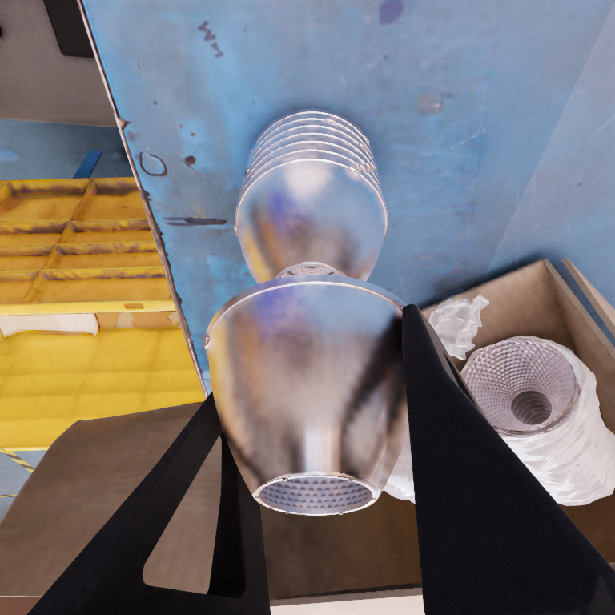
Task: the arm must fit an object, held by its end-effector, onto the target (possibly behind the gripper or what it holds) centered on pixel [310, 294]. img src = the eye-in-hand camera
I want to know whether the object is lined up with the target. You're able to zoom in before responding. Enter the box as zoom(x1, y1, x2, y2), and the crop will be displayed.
zoom(140, 210, 510, 580)
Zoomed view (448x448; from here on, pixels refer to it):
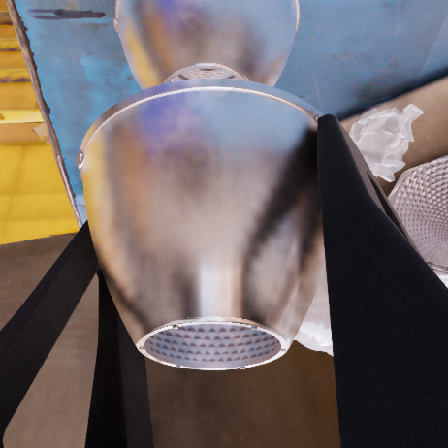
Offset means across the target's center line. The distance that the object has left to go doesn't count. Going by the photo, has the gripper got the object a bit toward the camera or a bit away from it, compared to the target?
A bit toward the camera, 2.9 mm.
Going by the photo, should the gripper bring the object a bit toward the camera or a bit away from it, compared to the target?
A bit away from the camera, 2.9 mm.
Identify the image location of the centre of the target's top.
(205, 101)
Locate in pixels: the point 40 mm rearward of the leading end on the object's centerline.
(212, 324)
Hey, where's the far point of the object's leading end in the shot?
(210, 238)
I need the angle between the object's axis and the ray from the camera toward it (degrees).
54°
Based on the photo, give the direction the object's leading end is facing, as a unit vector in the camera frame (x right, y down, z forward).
[0.01, -0.73, 0.68]
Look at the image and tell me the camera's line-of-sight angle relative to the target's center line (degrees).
45°
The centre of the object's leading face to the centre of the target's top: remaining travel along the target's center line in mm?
31.2 mm
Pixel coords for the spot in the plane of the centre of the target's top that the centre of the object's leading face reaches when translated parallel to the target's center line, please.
(211, 95)
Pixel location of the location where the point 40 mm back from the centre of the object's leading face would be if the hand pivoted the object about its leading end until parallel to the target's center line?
(211, 323)
